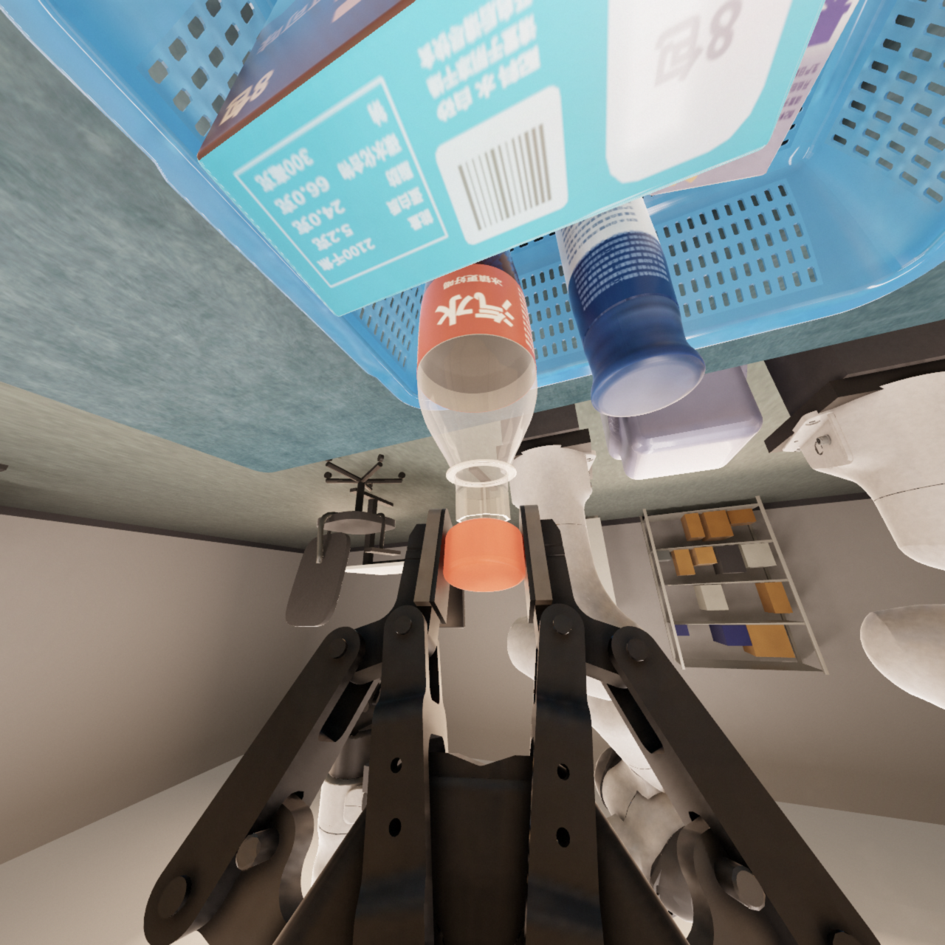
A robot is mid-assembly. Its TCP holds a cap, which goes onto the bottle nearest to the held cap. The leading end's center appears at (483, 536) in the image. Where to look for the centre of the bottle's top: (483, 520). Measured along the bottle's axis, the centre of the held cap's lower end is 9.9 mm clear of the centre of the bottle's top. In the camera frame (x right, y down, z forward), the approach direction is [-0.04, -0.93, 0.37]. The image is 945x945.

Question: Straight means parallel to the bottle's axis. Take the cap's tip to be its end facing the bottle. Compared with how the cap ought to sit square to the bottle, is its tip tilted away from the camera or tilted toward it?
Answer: Away from the camera

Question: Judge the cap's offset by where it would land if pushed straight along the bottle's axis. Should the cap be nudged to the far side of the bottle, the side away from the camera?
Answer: Yes

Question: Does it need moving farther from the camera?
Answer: Yes.

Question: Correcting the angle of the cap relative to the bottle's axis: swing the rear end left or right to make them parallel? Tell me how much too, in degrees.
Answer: 1 degree right
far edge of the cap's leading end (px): (484, 553)
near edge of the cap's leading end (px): (483, 516)
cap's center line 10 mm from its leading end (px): (484, 560)
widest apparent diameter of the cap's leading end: 76 px
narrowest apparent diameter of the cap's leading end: 37 px
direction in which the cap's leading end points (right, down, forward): [0.00, -0.76, 0.65]
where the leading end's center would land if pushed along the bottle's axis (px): (482, 511)
